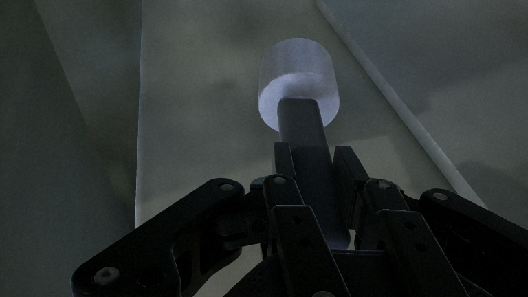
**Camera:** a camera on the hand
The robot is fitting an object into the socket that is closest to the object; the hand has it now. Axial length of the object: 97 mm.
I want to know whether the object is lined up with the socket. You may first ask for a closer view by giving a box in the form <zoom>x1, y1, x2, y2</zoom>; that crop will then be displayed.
<zoom>230, 40, 410, 220</zoom>
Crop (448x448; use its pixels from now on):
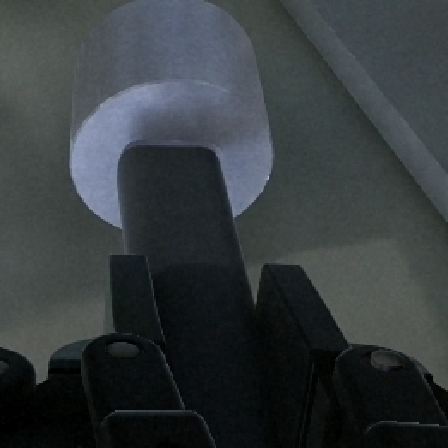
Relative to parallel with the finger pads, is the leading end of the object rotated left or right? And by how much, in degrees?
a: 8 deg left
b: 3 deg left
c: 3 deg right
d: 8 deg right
b
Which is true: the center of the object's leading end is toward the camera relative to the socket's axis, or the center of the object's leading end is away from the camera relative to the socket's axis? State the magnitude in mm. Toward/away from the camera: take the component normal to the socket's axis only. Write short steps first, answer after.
Leading end at x=165, y=160, socket at x=171, y=166
Gap along the axis ≈ 10.5 mm
Pushed straight in, it lands at x=164, y=133
Its miss has a component of 33.1 px toward the camera
Scale that way ≈ 3.14 px/mm
Offset = 33.1 / 3.14 = 10.5 mm
Answer: Toward, 10.5 mm
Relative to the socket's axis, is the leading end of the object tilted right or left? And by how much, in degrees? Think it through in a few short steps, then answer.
Leading end at x=165, y=160
50 mm back along its center line: x=193, y=315
If it were straight, that would be at x=177, y=319
The difference has a component of 16.5 px right
At about 5.07 px/mm, that's 16.5 / 5.07 = 3.3 mm
Its tail end leans asin(3.3 / 50) = 4° that way, so its leading end points left
Answer: Left, 4 deg
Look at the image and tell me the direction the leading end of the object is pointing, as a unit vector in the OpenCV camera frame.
[-0.04, -0.70, 0.71]
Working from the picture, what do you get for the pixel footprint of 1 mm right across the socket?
4.0
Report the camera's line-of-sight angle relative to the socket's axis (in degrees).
40 deg
